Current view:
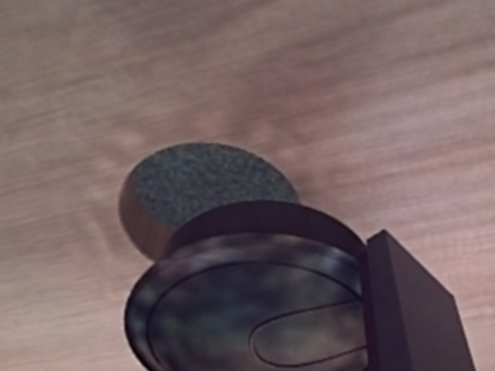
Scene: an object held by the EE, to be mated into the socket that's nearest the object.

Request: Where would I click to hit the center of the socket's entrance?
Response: (211, 220)
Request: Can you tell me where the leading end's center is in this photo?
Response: (267, 284)
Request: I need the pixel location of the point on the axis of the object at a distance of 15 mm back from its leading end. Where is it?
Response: (264, 345)
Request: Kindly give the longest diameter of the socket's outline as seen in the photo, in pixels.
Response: 184 px
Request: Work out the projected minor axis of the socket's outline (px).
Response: 136 px
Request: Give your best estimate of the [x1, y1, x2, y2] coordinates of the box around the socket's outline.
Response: [119, 143, 303, 282]
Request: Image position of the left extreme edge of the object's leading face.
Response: (157, 272)
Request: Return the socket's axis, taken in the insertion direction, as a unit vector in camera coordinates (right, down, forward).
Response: [0.02, -0.71, 0.71]
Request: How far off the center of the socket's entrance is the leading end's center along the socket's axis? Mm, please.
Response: 31.7 mm
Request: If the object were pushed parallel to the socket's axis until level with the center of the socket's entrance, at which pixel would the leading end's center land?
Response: (273, 183)
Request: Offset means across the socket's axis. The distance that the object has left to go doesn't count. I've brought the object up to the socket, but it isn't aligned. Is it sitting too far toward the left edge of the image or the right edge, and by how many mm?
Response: The right edge, 13.5 mm
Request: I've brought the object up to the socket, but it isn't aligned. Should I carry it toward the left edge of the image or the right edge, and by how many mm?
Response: The left edge, 13.5 mm
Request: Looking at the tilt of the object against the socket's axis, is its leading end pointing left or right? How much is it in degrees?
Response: 0°
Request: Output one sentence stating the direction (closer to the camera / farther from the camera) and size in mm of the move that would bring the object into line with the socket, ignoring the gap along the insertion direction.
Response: Move it 13.7 mm farther from the camera.
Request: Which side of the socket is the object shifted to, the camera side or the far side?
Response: The camera side, 13.7 mm.
